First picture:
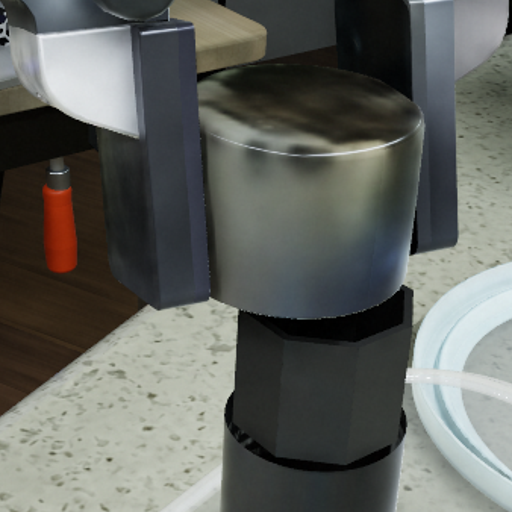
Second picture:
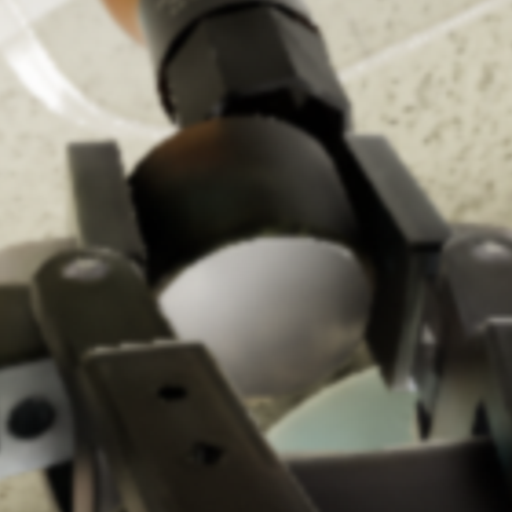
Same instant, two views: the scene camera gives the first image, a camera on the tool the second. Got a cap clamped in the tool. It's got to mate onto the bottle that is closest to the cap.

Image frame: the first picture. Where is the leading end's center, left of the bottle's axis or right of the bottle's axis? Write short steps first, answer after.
Leading end at [290, 262], bottle at [327, 298]
Gap along the axis ≈ 9.4 mm
Pushed straight on, it lands at [286, 316]
Its miss has a component of 39.8 px left
Scale that way ≈ 6.58 px/mm
Offset = 39.8 / 6.58 = 6.0 mm
Answer: Left
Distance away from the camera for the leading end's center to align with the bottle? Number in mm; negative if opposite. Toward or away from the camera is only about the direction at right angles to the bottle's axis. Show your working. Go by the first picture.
The first picture: leading end at [290, 262], bottle at [327, 298]
The second picture: leading end at [228, 208], bottle at [272, 154]
Let g be the gap along the axis, d the offset away from the first picture's camera, and s the offset to the right in the first picture
s ≈ -6.1 mm
In the first picture it looks 4.8 mm out along the axis: 0.86 g + 0.5 d + 0.01 s = 4.8
In the second picture it looks 5.3 mm out along the axis: 0.62 g - 0.49 d + 0.61 s = 5.3
Solving: g = 9.4 mm, d = -6.5 mm
Answer: +6.5
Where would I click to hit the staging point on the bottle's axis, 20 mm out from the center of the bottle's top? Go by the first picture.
[339, 181]
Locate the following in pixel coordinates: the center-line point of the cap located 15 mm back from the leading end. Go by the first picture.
[297, 168]
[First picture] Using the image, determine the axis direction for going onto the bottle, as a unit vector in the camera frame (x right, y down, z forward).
[-0.06, 0.86, 0.50]
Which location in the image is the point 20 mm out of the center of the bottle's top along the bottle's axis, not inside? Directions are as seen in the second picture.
[301, 237]
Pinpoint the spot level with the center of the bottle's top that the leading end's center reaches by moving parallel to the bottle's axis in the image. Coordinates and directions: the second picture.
[217, 170]
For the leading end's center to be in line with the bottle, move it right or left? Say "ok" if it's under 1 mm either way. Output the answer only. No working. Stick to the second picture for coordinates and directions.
Right
